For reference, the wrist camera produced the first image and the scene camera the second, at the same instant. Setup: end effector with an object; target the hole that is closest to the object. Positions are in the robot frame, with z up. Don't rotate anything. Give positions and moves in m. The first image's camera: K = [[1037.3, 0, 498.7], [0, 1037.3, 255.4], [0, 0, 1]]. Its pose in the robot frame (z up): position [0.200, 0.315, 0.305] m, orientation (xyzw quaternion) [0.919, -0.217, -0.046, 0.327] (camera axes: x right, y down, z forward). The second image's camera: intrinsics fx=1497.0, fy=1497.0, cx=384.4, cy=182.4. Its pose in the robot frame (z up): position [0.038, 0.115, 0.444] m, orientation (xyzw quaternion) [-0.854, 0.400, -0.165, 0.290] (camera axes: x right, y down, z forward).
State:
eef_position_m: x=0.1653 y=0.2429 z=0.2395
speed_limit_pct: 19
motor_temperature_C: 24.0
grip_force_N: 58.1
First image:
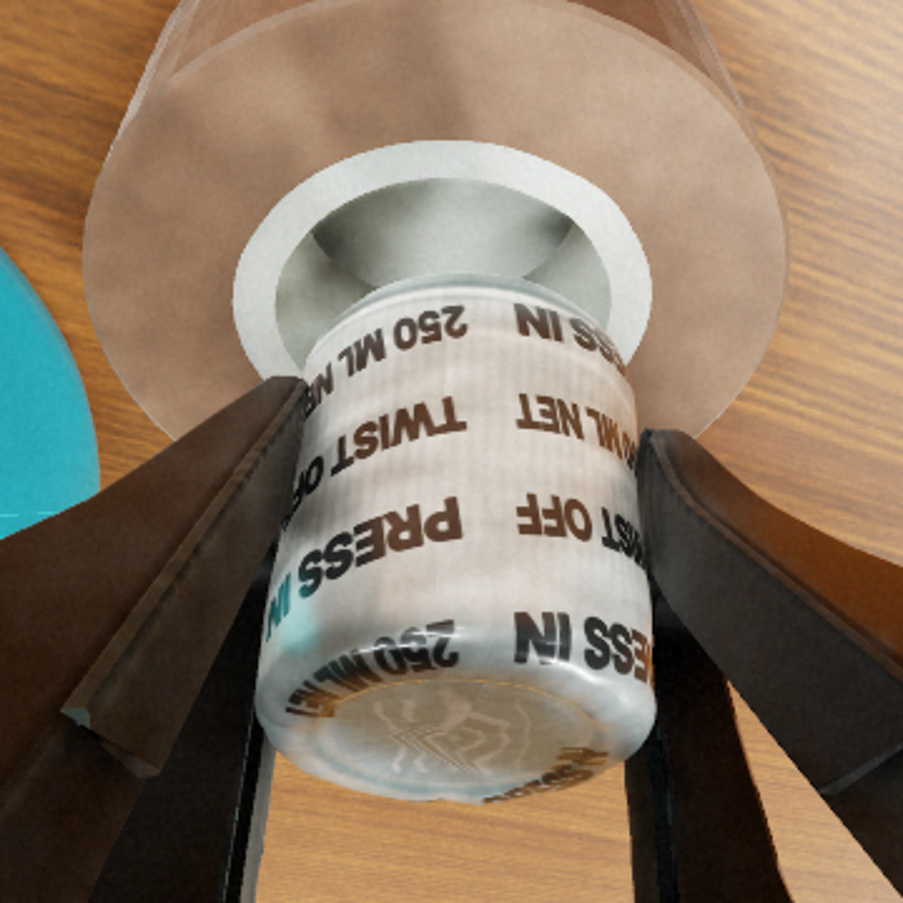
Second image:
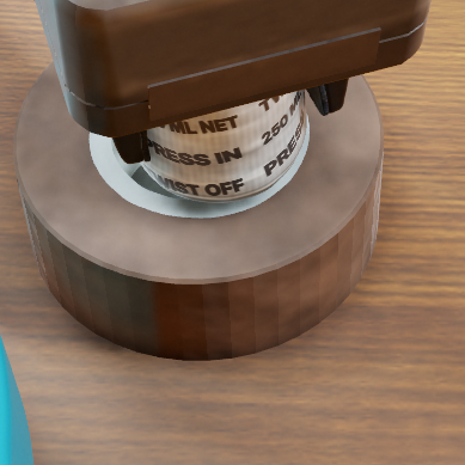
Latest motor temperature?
24.0 C

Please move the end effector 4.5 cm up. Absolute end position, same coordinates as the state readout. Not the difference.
x=0.1653 y=0.2429 z=0.2845
